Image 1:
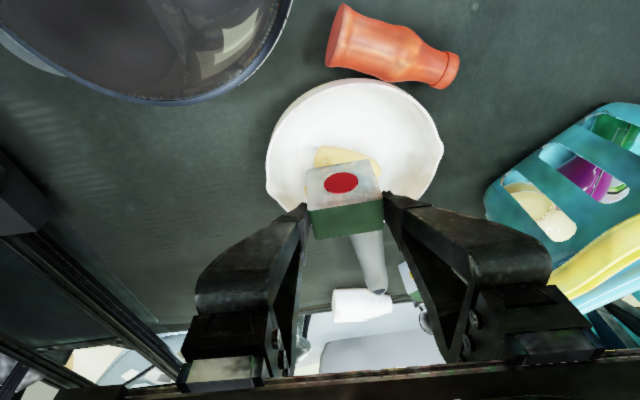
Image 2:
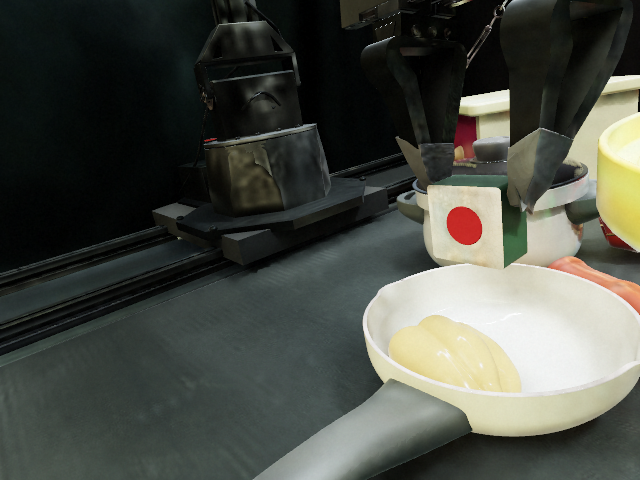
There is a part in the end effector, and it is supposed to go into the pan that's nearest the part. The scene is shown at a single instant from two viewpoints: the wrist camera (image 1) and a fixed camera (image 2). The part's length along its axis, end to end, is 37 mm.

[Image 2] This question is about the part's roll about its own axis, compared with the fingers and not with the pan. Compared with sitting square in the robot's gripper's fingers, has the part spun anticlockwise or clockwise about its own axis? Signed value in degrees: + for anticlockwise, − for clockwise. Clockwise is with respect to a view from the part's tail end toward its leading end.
4
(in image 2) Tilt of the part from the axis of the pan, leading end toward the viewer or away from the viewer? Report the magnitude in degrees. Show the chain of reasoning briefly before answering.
Leading end at x=478, y=256
30 mm back along its center line: x=475, y=195
If it were straight, that would be at x=475, y=195
The difference has a component of 0.1 px away from the viewer
At about 0.55 px/mm, that's 0.1 / 0.55 = 0.2 mm
Its tail end leans asin(0.2 / 30) = 0° that way
Answer: 0°
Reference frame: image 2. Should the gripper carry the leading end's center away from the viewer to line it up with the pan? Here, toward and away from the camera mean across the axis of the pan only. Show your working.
Image 2: leading end at x=478, y=256, pan at x=488, y=313
Image 1: leading end at x=339, y=178, pan at x=352, y=170
Let g be the gap along the axis, d the offset away from image 2's camera, and s the offset to the right in image 2
s ≈ -2.7 mm
In image 2 it looks 27.1 mm out along the axis: 0.87 g + 0.49 d = 27.1
In image 1 it looks 2.5 mm out along the axis: 0.57 g - 0.74 d - 0.34 s = 2.5
Solving: g = 22.6 mm, d = 15.2 mm
Answer: no
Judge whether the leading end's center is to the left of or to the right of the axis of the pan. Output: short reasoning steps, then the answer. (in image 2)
Leading end at x=478, y=256, pan at x=488, y=313
Gap along the axis ≈ 22.5 mm
Pushed straight in, it lands at x=481, y=298
Its miss has a component of 6.1 px to the left
Scale that way ≈ 2.24 px/mm
Offset = 6.1 / 2.24 = 2.7 mm
Answer: left
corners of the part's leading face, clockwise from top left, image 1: x=305, y=169, x=369, y=158, x=370, y=187, x=312, y=196
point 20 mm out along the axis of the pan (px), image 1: x=357, y=187
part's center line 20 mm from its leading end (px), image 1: x=343, y=199
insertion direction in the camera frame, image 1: [-0.07, -0.64, 0.77]
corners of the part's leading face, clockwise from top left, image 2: x=433, y=257, x=458, y=243, x=527, y=254, x=504, y=271
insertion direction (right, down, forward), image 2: [0.17, 0.94, 0.31]
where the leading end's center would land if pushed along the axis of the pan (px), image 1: x=335, y=158
